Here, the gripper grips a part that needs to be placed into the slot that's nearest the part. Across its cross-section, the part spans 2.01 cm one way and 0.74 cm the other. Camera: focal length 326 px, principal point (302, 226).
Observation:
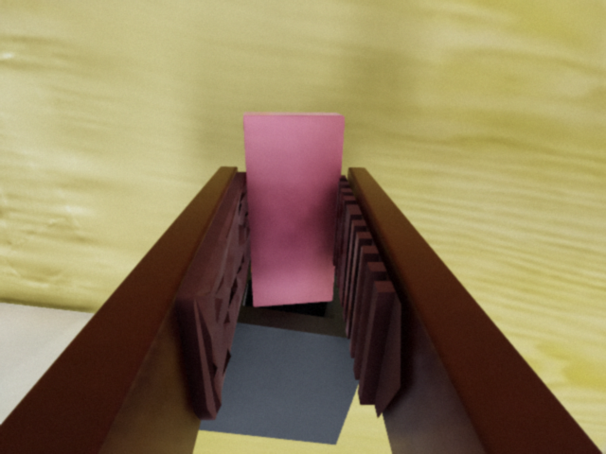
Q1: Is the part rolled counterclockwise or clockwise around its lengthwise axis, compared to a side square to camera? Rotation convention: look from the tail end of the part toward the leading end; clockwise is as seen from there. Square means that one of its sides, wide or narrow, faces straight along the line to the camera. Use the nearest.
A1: Counterclockwise
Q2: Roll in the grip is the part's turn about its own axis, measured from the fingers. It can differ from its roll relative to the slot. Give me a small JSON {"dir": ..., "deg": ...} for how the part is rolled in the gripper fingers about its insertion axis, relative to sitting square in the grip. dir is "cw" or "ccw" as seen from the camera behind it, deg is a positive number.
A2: {"dir": "ccw", "deg": 7}
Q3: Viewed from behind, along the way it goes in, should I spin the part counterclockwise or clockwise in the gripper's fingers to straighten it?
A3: clockwise
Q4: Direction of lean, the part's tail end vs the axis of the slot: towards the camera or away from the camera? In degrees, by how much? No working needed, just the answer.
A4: Towards, 1°
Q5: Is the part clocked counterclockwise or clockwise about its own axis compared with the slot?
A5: Counterclockwise
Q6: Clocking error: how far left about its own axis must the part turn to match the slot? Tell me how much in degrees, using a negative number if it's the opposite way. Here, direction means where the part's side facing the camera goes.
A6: 8
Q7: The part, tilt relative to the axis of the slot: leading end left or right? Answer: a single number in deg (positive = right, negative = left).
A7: 10
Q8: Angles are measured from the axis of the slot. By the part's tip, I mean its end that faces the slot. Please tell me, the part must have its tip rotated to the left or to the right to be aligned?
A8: To the left.
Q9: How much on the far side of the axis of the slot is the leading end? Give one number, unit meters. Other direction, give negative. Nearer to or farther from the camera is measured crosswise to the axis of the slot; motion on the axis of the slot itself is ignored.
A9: -0.0046
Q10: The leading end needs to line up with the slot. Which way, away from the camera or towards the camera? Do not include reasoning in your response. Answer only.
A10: Away
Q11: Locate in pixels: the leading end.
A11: (292, 295)
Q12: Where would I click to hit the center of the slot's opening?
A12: (289, 298)
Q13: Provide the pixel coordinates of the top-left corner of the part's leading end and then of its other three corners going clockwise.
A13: (253, 290), (326, 285), (332, 301), (253, 307)
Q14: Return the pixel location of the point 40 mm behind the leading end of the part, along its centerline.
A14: (293, 139)
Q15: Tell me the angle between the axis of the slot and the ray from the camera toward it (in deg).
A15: 54°
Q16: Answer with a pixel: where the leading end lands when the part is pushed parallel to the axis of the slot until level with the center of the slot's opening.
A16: (289, 308)
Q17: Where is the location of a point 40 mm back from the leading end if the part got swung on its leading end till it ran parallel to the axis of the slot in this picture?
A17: (325, 143)
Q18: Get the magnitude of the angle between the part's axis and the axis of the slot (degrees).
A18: 10°
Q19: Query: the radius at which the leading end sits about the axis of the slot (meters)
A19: 0.0046 m
